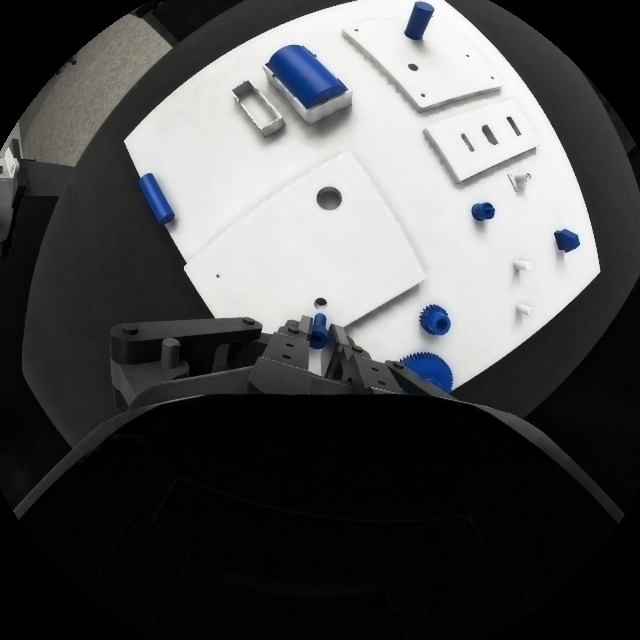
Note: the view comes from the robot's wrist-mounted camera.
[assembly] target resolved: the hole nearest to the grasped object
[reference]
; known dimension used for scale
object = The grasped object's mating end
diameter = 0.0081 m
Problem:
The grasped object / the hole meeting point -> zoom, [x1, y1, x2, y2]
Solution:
[270, 260, 370, 360]
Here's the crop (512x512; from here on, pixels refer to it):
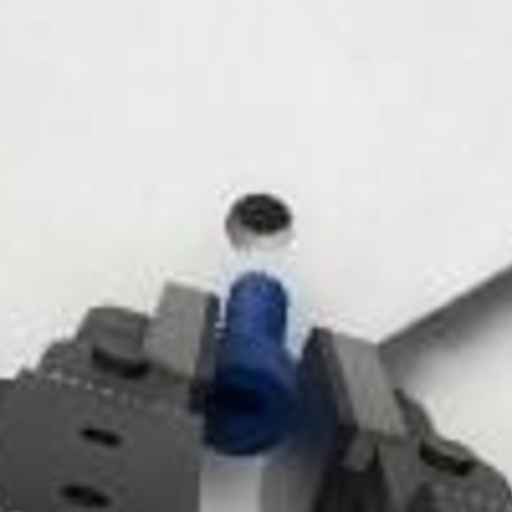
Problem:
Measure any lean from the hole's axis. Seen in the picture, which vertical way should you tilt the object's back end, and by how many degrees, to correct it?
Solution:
Up, 10.4°
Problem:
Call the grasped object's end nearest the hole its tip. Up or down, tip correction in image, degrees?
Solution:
Down 10.4°
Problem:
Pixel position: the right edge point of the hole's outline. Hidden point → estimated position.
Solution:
(292, 227)
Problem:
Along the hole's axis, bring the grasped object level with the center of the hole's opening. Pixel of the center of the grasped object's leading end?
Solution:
(262, 281)
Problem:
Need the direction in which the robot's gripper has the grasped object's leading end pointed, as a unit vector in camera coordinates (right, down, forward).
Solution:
[0.08, -0.46, 0.89]
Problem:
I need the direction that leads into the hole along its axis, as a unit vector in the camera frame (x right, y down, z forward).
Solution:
[0.06, -0.29, 0.96]
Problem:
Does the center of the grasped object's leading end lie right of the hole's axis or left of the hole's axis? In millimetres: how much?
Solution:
0 mm
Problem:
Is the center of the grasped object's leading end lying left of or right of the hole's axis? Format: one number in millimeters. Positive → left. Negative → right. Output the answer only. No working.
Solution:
0
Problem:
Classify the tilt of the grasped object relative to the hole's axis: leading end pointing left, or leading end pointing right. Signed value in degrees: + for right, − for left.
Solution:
1.4
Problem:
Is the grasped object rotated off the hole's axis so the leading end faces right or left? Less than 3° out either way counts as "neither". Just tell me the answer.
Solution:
neither
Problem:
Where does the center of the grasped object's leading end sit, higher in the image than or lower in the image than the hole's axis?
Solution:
lower
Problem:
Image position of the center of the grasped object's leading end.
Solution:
(258, 299)
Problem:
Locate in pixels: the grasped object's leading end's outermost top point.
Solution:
(258, 270)
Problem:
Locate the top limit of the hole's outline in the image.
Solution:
(259, 194)
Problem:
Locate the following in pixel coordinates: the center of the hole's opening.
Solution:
(259, 226)
